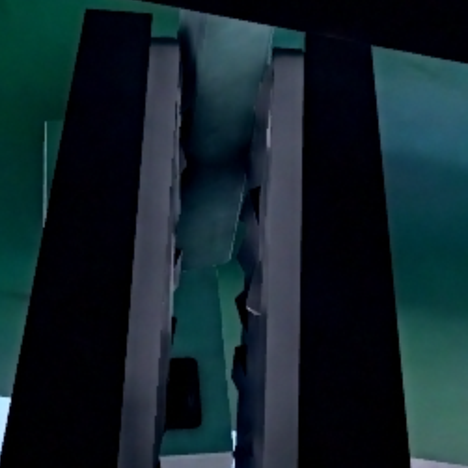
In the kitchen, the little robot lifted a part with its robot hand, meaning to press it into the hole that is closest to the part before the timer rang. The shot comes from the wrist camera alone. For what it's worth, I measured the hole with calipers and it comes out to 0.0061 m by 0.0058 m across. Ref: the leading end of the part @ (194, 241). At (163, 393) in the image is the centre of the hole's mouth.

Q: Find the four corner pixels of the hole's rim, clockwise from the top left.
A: (132, 366), (190, 363), (194, 421), (135, 424)
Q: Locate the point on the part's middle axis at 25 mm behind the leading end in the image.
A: (220, 60)
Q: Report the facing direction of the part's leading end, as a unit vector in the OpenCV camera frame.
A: [-0.12, 0.64, 0.76]
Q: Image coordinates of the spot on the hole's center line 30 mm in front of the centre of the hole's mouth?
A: (177, 217)
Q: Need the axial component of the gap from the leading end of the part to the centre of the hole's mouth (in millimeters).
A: 27.7 mm
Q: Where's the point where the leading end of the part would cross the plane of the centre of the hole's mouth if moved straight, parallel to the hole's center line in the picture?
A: (178, 400)
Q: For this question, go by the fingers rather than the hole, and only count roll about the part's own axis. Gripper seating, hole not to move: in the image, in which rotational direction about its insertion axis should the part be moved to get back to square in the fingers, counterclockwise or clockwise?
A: Clockwise
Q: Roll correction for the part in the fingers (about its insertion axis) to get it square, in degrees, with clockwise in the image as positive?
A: 15°
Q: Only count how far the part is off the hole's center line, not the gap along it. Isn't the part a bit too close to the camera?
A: Yes
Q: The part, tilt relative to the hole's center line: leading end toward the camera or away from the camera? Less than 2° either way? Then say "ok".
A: away
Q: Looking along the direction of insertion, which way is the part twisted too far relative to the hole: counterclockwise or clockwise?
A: counterclockwise
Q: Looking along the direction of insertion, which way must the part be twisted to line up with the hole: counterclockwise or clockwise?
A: clockwise
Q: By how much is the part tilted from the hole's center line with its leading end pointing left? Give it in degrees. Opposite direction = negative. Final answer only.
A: 1
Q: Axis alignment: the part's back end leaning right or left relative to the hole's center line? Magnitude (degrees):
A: right, 1°
